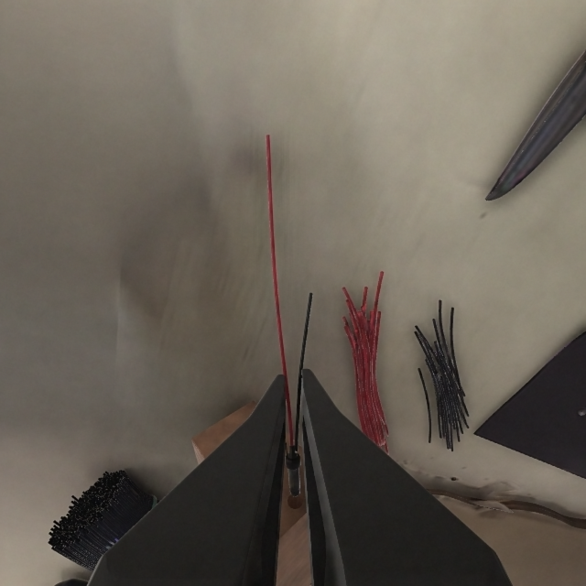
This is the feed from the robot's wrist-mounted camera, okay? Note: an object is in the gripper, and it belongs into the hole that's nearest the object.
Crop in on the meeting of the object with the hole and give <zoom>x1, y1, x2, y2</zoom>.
<zoom>220, 370, 400, 550</zoom>
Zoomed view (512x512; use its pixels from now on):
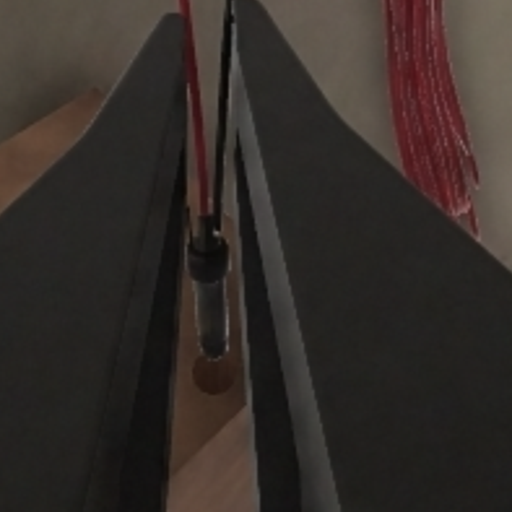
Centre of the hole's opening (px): (216, 371)
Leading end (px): (214, 352)
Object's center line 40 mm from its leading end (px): (197, 51)
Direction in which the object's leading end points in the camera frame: [0.05, 0.99, 0.10]
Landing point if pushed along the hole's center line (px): (221, 438)
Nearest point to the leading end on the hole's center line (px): (209, 286)
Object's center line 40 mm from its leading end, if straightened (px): (194, 120)
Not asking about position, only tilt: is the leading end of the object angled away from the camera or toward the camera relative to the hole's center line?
Toward
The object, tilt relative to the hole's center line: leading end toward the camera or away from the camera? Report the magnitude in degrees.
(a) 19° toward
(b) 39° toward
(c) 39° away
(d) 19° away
a
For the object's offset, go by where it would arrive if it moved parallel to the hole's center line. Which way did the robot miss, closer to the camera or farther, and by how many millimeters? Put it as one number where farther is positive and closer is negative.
-9.0 mm
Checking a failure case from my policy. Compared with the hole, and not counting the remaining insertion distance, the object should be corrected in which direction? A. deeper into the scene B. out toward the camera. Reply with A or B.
A
